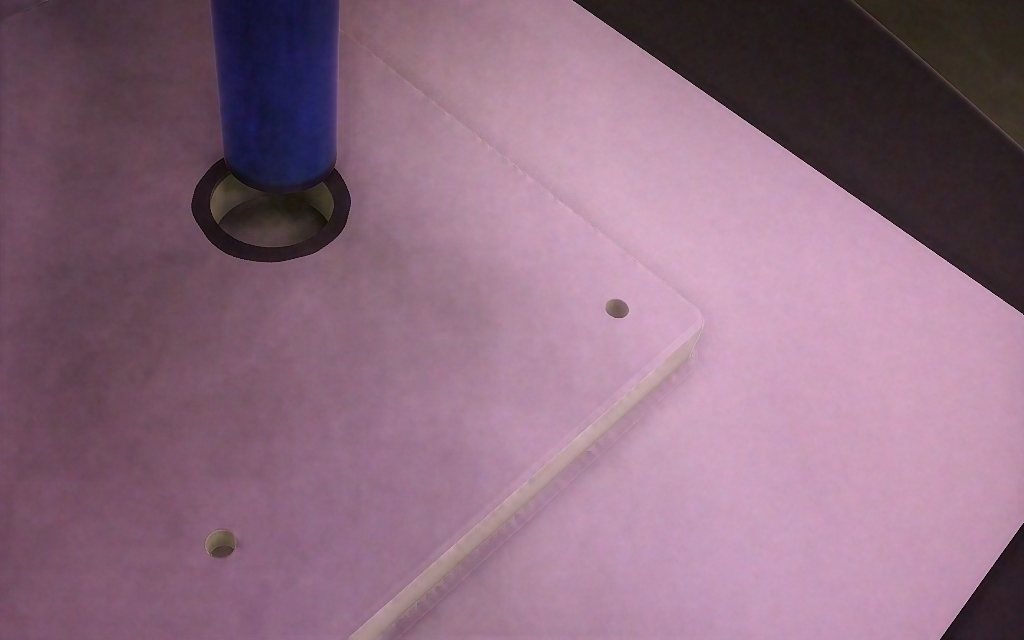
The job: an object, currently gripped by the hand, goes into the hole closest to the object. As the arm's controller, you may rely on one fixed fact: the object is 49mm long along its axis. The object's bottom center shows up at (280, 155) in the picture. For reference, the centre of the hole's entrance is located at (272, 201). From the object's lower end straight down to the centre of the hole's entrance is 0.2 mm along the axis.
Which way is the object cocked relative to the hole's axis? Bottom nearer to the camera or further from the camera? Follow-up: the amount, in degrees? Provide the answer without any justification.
0 degrees
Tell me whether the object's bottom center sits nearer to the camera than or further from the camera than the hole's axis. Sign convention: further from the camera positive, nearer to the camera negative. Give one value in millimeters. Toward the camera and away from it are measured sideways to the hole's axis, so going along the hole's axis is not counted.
8.8
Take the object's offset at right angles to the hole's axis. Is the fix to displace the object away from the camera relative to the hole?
No
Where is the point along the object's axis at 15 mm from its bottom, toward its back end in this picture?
(277, 76)
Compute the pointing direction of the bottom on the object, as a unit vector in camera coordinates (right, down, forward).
[-0.14, 0.60, 0.79]
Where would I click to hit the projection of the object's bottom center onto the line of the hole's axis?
(272, 200)
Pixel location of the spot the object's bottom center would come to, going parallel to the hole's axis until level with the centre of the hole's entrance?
(280, 156)
